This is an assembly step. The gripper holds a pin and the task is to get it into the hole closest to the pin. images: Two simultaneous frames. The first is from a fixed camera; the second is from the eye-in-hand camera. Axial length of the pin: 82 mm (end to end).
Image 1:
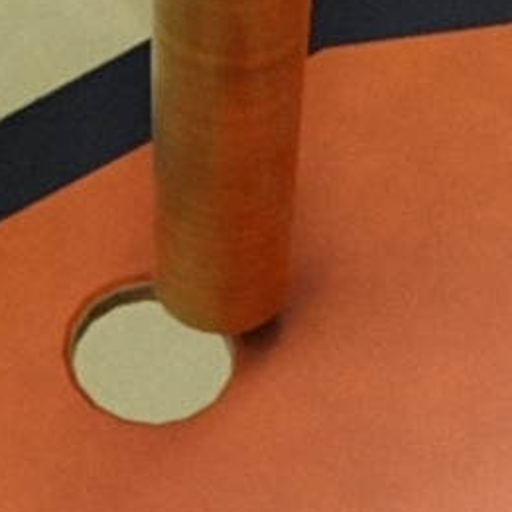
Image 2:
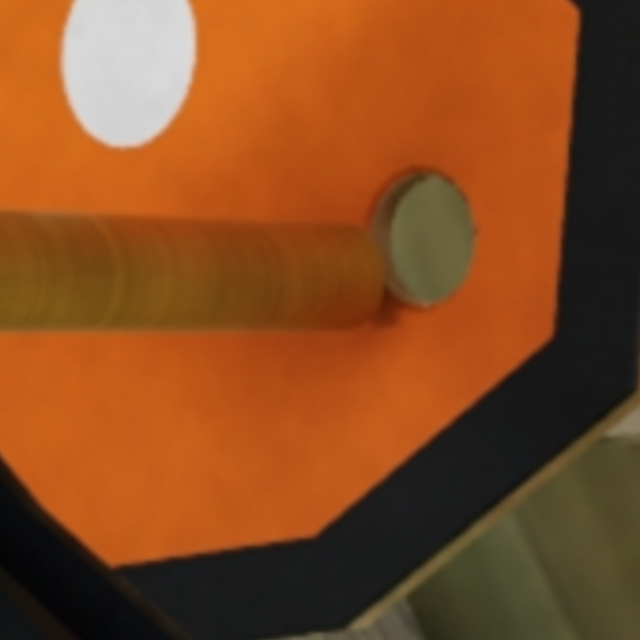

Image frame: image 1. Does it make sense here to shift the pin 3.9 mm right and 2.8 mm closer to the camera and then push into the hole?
No. That move goes the wrong way. Move the pin 3.9 mm left and 2.8 mm closer to the camera. Then slide it straight in.

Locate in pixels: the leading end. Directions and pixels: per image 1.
(220, 289)

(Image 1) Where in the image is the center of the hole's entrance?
(152, 348)

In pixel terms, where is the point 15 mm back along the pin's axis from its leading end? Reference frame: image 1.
(225, 147)

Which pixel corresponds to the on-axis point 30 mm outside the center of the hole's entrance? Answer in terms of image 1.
(156, 52)

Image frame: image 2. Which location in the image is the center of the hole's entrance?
(418, 239)

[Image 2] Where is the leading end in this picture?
(356, 277)

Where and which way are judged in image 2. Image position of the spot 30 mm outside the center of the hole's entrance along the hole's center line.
(121, 229)

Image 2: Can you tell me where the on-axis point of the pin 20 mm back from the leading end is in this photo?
(164, 274)

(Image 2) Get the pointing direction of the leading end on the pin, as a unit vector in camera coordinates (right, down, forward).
[0.77, 0.04, 0.64]

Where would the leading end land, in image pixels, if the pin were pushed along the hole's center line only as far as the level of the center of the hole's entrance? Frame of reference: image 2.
(377, 277)

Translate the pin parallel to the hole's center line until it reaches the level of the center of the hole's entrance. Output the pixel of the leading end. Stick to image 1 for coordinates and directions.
(219, 310)

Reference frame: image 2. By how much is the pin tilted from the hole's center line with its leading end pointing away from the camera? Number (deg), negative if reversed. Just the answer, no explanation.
0

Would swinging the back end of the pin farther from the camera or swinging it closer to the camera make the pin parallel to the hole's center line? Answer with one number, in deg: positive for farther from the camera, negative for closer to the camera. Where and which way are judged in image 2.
0
